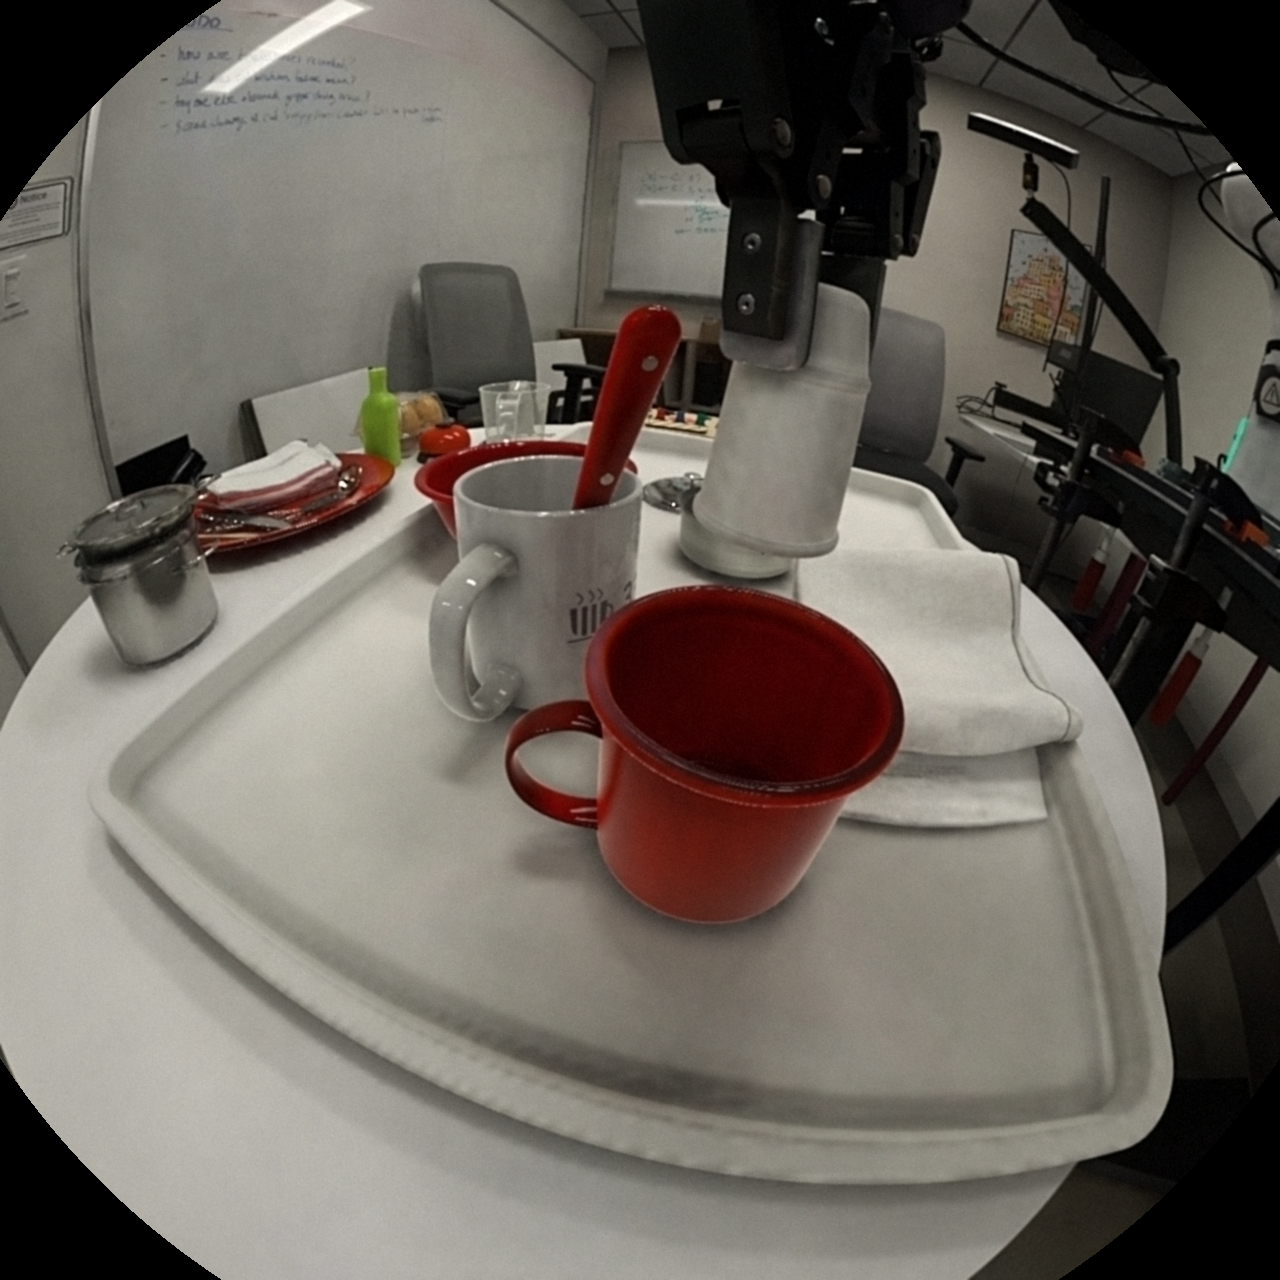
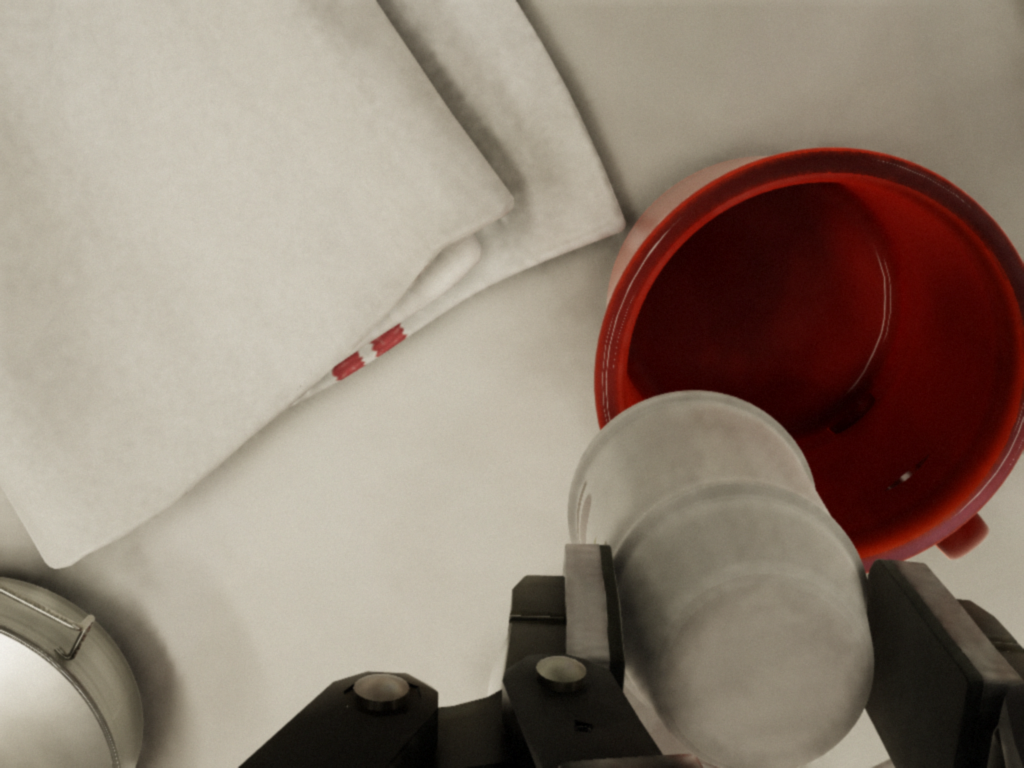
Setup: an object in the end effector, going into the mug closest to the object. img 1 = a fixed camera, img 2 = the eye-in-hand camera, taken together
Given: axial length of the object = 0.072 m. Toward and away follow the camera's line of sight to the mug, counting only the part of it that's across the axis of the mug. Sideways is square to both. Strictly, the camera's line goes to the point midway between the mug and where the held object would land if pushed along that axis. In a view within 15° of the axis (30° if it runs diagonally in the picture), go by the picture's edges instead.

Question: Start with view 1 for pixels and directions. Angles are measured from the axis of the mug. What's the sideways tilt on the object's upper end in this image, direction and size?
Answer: Right, 3.1°
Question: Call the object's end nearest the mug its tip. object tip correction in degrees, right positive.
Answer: 3.1
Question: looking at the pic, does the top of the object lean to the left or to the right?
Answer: right
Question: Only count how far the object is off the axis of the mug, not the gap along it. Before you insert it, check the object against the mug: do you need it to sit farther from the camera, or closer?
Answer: Closer
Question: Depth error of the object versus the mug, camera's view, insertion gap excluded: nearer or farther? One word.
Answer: farther
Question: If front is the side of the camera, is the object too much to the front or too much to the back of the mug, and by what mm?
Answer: Too much to the back, 33.6 mm.
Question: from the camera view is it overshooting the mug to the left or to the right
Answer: to the left
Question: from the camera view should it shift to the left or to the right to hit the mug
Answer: to the right
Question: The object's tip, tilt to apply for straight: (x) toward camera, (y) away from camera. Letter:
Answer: x
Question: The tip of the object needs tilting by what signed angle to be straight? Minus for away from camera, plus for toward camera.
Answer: +1.7°
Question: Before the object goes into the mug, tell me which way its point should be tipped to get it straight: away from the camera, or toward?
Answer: Toward
